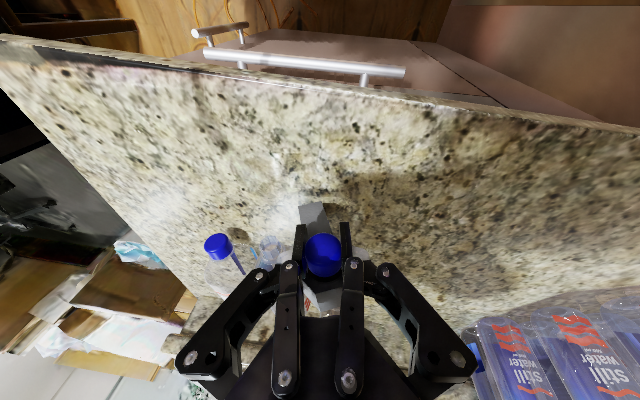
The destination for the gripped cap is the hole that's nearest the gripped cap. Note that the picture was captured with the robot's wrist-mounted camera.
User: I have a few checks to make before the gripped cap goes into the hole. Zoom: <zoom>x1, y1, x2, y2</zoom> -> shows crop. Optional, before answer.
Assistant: <zoom>260, 200, 360, 300</zoom>
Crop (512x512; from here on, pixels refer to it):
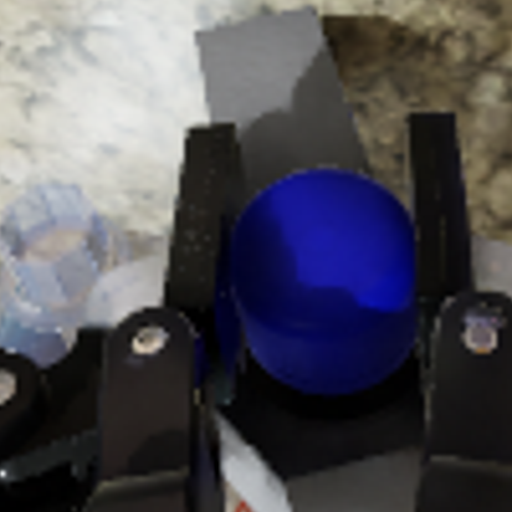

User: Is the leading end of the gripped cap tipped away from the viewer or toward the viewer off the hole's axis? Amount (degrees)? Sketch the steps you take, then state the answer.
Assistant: If it were straight, the gripped cap would be seen about 31° from end-on
It's seen about 29° from end-on
Its rear end leans 31 - 29 = 2° toward the viewer, so its leading end points away from the viewer
Answer: 2° away
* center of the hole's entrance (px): (334, 322)
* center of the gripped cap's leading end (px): (332, 308)
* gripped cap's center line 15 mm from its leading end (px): (323, 258)
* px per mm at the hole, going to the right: 6.2
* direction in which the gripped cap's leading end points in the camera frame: [0.11, 0.71, 0.70]
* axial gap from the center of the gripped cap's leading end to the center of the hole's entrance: 1.9 mm
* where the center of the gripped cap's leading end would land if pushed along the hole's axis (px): (334, 314)
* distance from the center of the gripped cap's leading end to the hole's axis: 1.5 mm
